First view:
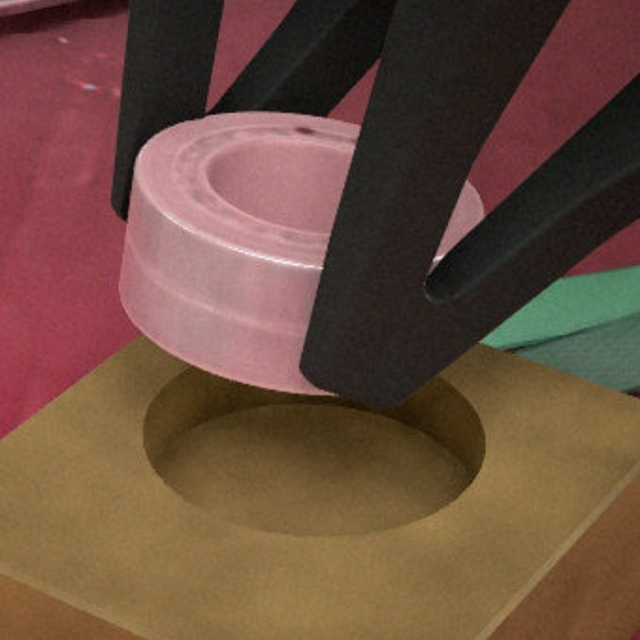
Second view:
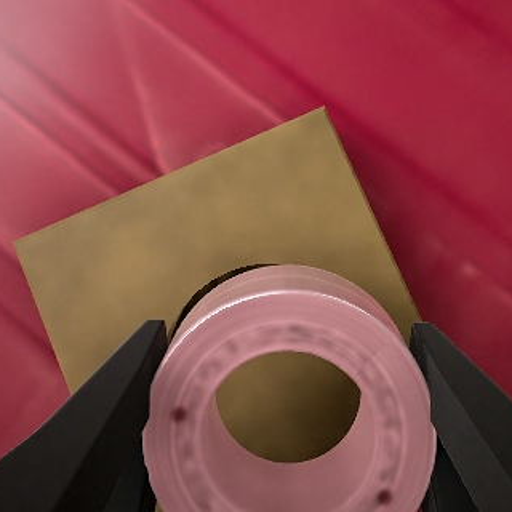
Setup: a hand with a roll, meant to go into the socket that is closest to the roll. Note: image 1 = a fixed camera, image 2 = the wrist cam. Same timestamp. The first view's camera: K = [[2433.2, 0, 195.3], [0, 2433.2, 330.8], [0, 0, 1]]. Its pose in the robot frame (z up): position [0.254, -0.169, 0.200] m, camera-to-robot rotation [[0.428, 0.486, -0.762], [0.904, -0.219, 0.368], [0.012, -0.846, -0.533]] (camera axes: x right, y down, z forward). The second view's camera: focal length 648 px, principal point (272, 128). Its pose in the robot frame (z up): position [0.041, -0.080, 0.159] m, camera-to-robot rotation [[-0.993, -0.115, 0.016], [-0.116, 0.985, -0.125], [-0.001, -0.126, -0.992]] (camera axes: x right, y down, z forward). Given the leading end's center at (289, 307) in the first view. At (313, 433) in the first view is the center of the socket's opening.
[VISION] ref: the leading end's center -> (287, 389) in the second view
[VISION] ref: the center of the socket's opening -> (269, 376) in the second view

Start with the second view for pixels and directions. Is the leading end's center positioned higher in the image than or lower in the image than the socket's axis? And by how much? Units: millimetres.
Higher, 2.2 mm
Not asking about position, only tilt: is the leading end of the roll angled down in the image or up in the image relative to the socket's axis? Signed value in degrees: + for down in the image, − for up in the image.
-8
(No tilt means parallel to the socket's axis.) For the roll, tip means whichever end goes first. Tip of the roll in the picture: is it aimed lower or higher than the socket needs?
higher
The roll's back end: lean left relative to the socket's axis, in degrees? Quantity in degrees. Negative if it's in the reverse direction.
1
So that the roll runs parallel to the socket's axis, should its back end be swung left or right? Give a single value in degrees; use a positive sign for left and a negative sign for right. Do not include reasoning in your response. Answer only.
-1
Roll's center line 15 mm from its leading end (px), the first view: (308, 196)
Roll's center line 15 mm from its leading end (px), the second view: (288, 432)
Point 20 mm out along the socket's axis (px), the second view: (269, 408)
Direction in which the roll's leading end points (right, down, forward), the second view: [0.02, -0.01, 1.00]
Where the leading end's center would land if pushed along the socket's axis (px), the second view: (285, 364)
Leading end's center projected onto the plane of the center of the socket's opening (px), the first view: (284, 426)
